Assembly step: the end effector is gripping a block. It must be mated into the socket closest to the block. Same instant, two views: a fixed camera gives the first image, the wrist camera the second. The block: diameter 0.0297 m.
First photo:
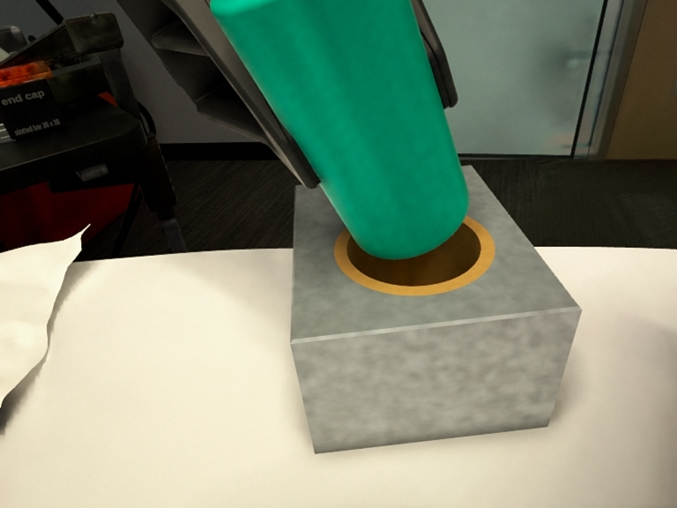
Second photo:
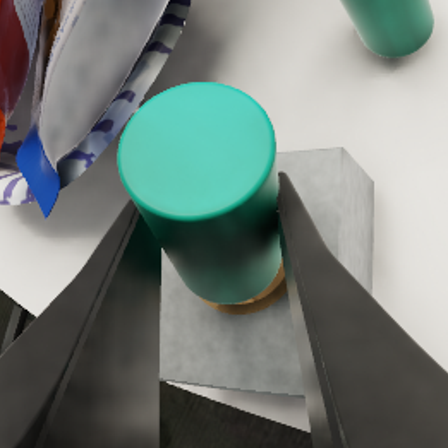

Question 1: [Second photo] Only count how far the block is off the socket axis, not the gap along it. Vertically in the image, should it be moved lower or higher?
Higher
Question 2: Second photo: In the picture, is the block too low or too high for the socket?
It's too low in the picture.
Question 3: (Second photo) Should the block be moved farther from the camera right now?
Yes
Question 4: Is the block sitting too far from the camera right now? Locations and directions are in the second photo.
No
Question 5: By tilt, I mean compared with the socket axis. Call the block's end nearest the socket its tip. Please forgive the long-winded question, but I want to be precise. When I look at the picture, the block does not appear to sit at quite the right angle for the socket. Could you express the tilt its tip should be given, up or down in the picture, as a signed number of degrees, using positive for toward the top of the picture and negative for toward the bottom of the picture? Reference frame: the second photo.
+17°
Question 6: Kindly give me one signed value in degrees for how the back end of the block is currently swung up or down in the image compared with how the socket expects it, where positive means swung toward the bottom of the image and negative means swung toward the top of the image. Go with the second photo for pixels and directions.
-17°
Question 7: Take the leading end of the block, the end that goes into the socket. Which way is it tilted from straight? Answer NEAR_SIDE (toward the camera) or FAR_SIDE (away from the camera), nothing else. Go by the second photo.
FAR_SIDE
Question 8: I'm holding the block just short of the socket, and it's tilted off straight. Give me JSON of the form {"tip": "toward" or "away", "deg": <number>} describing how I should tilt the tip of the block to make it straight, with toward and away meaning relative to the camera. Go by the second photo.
{"tip": "toward", "deg": 16}
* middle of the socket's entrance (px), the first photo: [412, 244]
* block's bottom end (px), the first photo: [408, 212]
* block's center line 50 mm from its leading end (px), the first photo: [318, 14]
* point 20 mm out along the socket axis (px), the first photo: [412, 170]
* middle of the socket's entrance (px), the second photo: [240, 247]
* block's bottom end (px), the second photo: [228, 253]
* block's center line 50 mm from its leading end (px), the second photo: [201, 169]
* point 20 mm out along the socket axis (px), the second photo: [206, 236]
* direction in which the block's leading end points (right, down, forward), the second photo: [0.08, 0.43, 0.90]
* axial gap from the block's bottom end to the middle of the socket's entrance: 7.7 mm
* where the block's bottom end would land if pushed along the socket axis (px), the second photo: [241, 257]
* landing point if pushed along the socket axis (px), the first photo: [408, 238]
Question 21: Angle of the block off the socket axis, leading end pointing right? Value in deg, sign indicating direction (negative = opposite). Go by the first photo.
+17
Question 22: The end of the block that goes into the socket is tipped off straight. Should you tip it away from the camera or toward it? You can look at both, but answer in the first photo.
toward
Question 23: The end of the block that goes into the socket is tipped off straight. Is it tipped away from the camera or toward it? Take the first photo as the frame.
away
